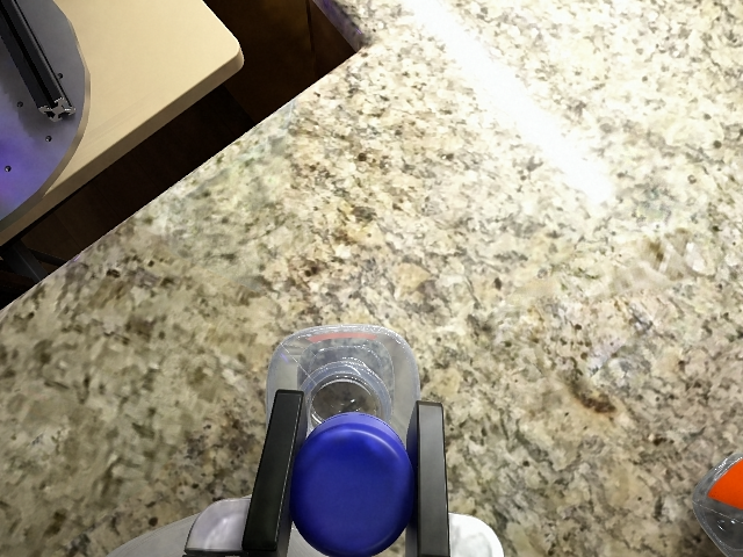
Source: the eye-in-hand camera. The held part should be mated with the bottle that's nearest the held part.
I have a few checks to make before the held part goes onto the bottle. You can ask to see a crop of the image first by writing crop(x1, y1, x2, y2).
crop(250, 297, 510, 557)
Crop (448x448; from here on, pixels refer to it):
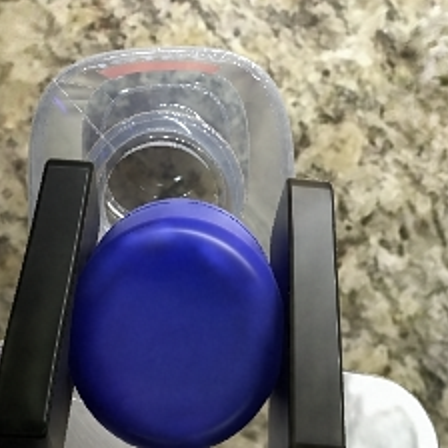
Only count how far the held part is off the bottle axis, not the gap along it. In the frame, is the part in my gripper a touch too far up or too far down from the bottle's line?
down
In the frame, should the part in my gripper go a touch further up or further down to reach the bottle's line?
up
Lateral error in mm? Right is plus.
3.2 mm
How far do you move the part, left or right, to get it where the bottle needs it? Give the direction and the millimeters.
3.2 mm left
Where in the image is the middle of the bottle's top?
[159, 209]
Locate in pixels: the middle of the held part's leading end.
[178, 298]
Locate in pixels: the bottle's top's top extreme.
[160, 133]
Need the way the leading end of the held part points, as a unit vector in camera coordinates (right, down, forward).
[-0.02, 0.17, 0.99]
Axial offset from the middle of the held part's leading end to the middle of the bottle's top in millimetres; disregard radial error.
Unclear from nearly end-on: probably 0 to 13 mm. A side view would settle it.
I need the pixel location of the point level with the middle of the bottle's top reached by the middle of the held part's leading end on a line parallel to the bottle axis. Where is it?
[177, 288]
